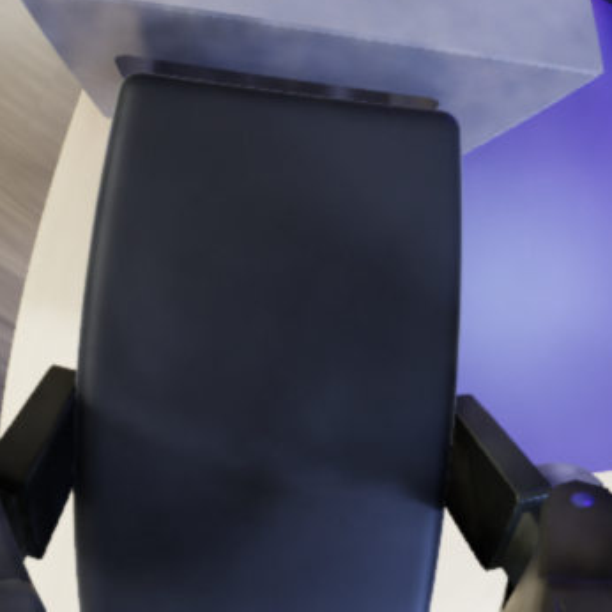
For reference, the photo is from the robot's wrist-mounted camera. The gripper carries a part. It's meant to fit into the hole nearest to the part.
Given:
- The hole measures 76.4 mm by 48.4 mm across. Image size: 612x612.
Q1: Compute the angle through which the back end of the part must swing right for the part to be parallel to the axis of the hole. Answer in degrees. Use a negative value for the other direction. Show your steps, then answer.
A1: Leading end at (286,119)
50 mm back along its center line: (268,325)
If it were straight, that would be at (266,324)
The difference has a component of 1.5 px right
At about 4.43 px/mm, that's 1.5 / 4.43 = 0.3 mm
Its back end leans asin(0.3 / 50) = 0° that way
So: 0
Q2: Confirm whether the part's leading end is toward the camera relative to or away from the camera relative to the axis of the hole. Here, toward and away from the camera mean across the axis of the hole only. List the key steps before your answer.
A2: Leading end at (286,119), hole at (271,111)
Gap along the axis ≈ 3.6 mm
Pushed straight in, it lands at (287,106)
Its miss has a component of 7.2 px toward the camera
Scale that way ≈ 1.23 px/mm
Offset = 7.2 / 1.23 = 5.9 mm
So: toward
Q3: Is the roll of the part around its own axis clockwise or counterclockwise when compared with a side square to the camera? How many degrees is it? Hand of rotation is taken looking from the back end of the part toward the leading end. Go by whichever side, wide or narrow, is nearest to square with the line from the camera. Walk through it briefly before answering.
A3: Across its leading end, its midline runs from (143,99) to (424,134)
Square to the camera, that would run from (145,103) to (427,131)
So it's rolled about 4° clockwise
So: clockwise, 4°
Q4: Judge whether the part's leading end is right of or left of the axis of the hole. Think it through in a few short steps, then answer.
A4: Leading end at (286,119), hole at (271,111)
Gap along the axis ≈ 3.6 mm
Pushed straight in, it lands at (287,106)
Its miss has a component of 15.3 px right
Scale that way ≈ 3.92 px/mm
Offset = 15.3 / 3.92 = 3.9 mm
So: right
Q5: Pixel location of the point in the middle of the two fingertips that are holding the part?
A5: (261,414)
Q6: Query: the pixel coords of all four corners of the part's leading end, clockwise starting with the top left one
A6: (126,64), (459,107), (398,154), (155,124)
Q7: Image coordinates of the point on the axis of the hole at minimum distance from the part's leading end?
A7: (270,124)
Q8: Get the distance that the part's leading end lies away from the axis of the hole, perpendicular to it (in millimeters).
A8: 7.0 mm
